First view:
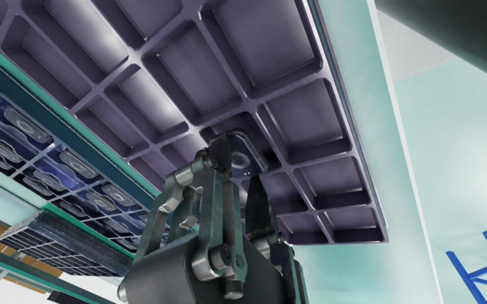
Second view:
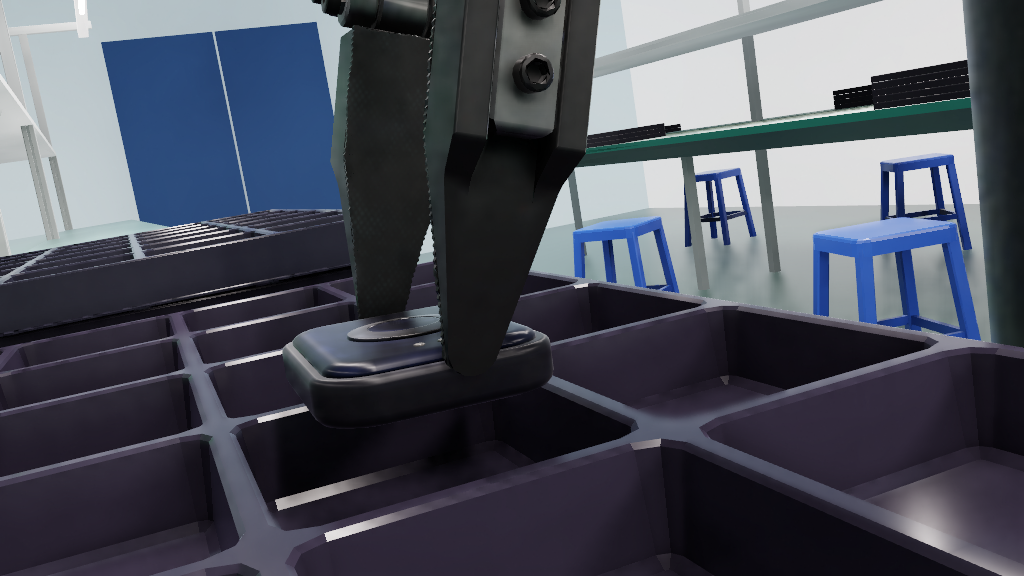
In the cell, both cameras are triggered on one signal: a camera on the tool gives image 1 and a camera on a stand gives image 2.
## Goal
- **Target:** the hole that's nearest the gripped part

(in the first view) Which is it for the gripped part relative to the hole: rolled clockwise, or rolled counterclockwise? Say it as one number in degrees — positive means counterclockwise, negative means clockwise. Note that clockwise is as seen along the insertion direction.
-1

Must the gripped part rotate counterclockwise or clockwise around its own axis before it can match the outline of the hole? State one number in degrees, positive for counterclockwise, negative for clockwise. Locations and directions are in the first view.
1

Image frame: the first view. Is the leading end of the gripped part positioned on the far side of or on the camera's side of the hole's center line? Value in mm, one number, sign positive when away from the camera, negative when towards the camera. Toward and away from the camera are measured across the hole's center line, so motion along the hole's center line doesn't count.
-2.6

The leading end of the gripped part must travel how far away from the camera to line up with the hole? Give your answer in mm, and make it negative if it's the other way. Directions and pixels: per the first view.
2.6

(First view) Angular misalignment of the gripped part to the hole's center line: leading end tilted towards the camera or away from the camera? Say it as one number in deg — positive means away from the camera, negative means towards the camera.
1

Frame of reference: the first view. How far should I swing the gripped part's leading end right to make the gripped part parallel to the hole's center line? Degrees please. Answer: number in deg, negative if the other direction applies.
1
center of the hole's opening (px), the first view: (241,149)
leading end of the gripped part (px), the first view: (239,152)
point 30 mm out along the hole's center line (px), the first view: (232,172)
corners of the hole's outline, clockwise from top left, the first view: (196,131), (248,109), (284,167), (235,179)
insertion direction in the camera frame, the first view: [0.23, -0.65, 0.73]
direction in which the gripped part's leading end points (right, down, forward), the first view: [0.20, -0.64, 0.74]
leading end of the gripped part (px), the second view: (412,383)
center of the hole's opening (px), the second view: (412,426)
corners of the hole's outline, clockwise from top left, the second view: (228,425), (492,360), (650,428), (277,537)
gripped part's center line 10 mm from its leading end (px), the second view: (404,327)
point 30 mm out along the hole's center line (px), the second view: (381,257)
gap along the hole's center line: 7.1 mm
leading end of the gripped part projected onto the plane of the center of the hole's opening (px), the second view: (419,421)
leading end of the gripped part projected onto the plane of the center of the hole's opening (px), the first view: (241,147)

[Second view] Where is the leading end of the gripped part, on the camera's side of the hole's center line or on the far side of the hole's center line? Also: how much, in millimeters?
2.2 mm to the far side

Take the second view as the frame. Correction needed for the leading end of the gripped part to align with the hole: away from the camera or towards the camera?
towards
